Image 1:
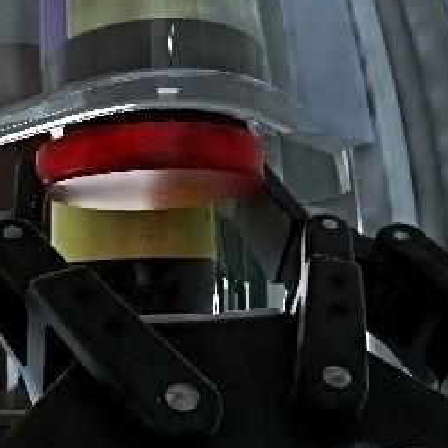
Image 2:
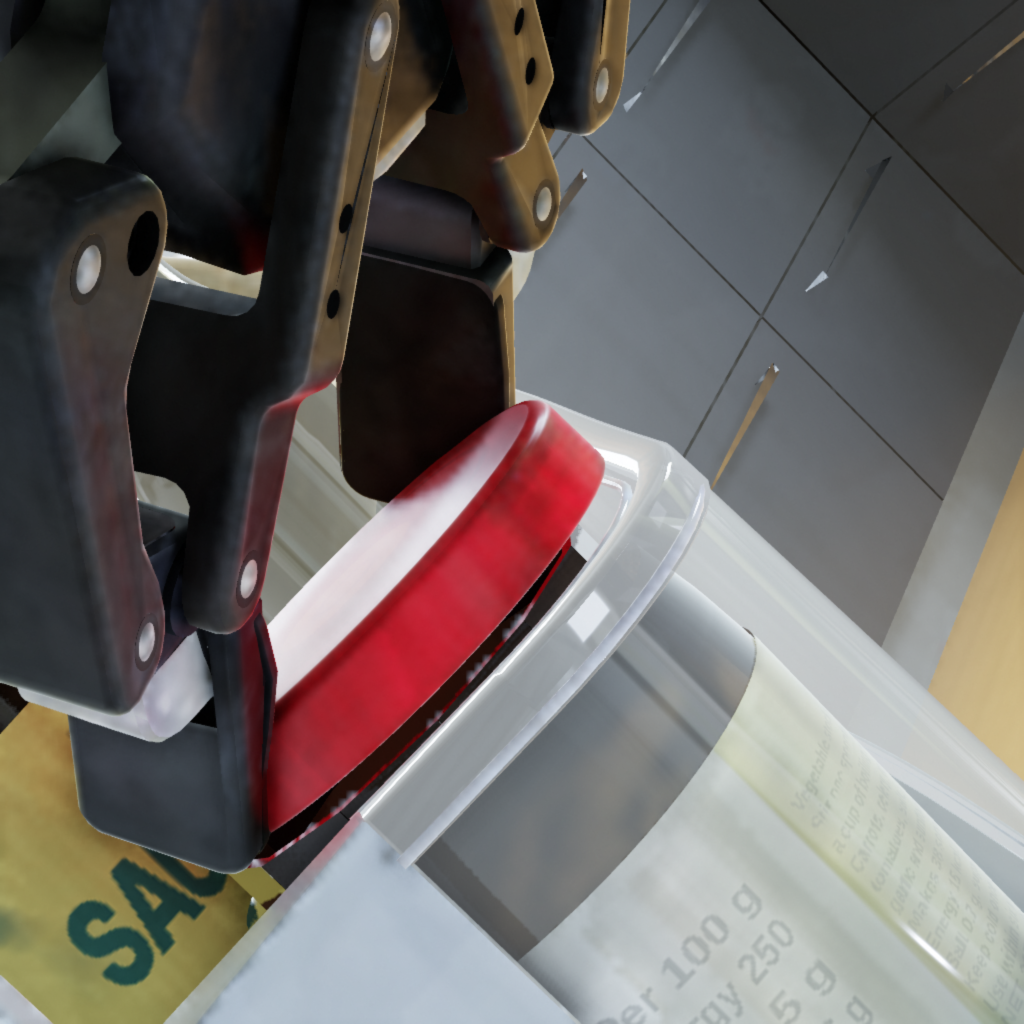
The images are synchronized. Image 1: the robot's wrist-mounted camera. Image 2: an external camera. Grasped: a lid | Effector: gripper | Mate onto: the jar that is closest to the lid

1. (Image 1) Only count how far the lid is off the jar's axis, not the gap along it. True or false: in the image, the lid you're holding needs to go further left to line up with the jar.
False
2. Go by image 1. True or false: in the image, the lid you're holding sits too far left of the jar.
True
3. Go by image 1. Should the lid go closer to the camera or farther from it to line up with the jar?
Farther
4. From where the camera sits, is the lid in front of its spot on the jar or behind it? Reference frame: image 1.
in front
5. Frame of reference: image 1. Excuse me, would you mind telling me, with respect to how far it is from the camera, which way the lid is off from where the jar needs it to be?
Too near the camera
